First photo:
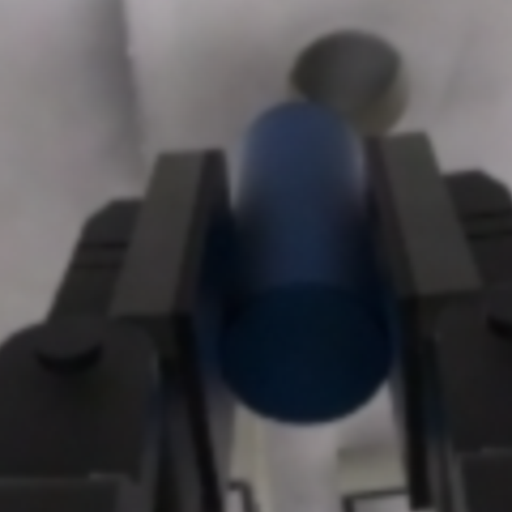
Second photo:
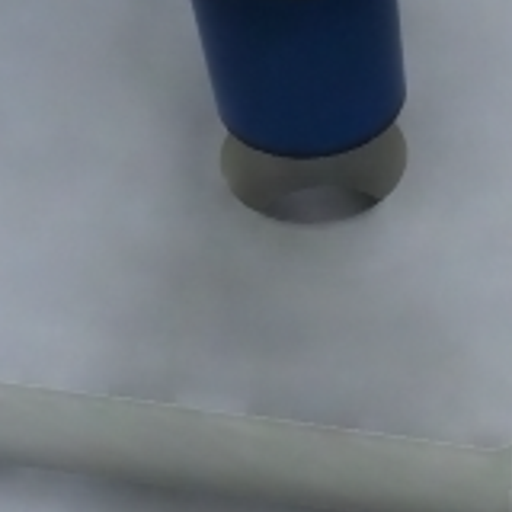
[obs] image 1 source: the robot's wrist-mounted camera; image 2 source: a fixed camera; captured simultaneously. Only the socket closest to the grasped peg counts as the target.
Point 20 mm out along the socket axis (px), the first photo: x=358, y=146
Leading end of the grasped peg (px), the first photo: x=299, y=156
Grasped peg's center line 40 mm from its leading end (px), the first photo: x=303, y=310
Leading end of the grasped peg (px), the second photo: x=312, y=96
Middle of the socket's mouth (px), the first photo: x=348, y=89
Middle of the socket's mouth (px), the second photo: x=314, y=154
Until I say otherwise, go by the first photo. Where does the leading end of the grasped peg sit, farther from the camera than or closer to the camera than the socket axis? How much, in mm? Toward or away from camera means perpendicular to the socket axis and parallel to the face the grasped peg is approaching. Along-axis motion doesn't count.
Farther, 3 mm
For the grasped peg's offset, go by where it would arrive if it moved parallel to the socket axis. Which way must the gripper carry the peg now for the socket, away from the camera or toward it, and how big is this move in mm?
Toward the camera, 3 mm.
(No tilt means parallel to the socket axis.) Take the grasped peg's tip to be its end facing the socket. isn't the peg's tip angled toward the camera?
no
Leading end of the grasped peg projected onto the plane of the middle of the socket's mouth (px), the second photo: x=326, y=215
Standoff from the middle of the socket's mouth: 15 mm
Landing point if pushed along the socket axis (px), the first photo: x=297, y=113
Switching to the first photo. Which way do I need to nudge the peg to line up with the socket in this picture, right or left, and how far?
Right, 7 mm
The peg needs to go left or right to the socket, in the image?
Right
